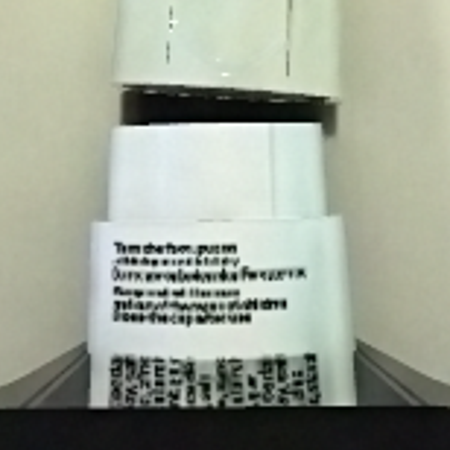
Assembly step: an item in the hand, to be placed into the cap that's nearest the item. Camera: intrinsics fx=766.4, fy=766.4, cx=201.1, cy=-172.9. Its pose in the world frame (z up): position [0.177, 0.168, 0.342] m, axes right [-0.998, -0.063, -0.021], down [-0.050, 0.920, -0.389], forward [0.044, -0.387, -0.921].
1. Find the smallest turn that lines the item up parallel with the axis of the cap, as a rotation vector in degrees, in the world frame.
[-2, 0, -5]
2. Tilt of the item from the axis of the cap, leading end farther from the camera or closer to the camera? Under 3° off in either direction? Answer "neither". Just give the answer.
neither
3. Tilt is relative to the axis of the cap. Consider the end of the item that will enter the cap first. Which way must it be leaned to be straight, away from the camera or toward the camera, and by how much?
Toward the camera, 2.0°
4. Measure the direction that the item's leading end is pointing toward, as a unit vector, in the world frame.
[0.08, -1.00, -0.03]
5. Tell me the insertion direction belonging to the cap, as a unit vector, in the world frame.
[0.00, -1.00, 0.00]
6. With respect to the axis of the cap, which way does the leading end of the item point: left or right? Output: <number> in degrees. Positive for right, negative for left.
-4.7
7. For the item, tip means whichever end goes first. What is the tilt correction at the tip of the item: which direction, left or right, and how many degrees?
Right, 4.7°
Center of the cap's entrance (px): [225, 93]
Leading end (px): [216, 127]
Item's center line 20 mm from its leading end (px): [219, 246]
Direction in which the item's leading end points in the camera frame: [-0.02, -0.91, 0.42]
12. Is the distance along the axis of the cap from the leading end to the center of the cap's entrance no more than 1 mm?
No
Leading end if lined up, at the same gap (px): [224, 128]
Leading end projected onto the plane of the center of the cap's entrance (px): [217, 91]
